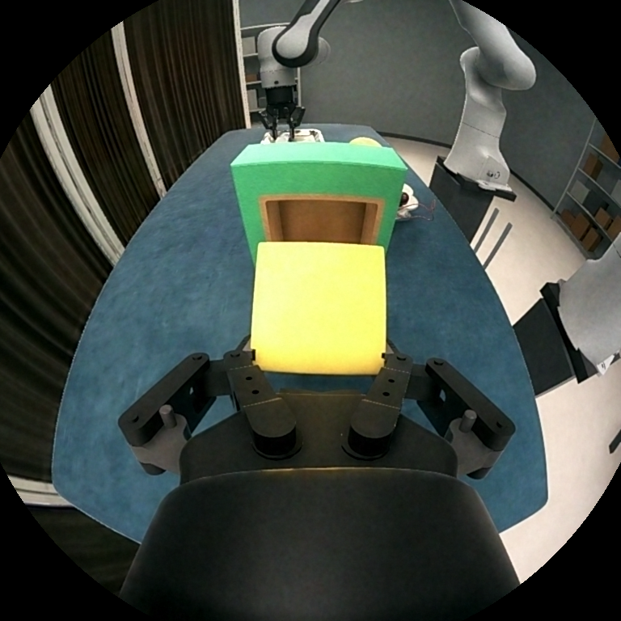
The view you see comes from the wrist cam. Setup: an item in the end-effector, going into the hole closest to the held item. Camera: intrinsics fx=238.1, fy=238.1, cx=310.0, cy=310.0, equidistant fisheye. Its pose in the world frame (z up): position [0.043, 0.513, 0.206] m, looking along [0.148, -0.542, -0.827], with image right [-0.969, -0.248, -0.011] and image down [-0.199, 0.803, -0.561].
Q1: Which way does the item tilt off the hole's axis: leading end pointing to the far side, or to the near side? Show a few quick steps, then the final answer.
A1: If it were straight, the item would be seen about 45° from end-on
It's seen about 70° from end-on
Its tail end leans 70 - 45 = 25° to the far side, so its leading end points to the near side
Answer: Near side

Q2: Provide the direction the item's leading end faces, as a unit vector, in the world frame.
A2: [0.19, -0.89, 0.42]

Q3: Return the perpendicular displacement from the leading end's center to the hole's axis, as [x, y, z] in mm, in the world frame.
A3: [-0.2, 0.0, 4.8]

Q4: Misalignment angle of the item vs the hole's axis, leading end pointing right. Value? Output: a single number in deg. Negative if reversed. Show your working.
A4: Leading end at (319, 264)
50 mm back along its center line: (317, 338)
If it were straight, that would be at (316, 328)
The difference has a component of 1.6 px right
At about 1.67 px/mm, that's 1.6 / 1.67 = 1.0 mm
Its tail end leans asin(1.0 / 50) = 1° that way, so its leading end points left
Answer: -1

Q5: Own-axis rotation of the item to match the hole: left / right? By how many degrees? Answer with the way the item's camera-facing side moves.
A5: 1° left

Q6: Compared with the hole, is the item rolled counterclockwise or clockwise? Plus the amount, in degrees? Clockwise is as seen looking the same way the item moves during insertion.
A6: 1° clockwise

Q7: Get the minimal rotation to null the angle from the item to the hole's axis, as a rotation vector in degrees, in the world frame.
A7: [24, 5, -1]

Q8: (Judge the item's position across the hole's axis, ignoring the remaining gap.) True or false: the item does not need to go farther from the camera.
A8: True

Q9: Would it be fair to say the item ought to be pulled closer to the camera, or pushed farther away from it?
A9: pulled

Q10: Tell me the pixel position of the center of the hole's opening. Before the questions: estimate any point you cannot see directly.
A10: (320, 243)

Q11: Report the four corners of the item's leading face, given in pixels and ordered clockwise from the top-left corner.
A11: (258, 240), (384, 245), (360, 281), (276, 278)

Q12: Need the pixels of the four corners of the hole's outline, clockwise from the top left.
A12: (264, 199), (378, 203), (362, 279), (277, 276)

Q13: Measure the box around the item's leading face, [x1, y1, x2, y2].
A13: [258, 240, 384, 281]

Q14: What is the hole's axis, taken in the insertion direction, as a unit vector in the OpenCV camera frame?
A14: [0.06, -0.83, 0.56]

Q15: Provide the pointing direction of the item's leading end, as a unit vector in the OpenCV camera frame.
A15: [0.03, -0.99, 0.16]

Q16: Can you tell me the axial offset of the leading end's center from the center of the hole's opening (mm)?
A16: 16.1

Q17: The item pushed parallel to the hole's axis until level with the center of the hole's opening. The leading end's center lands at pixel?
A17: (320, 248)
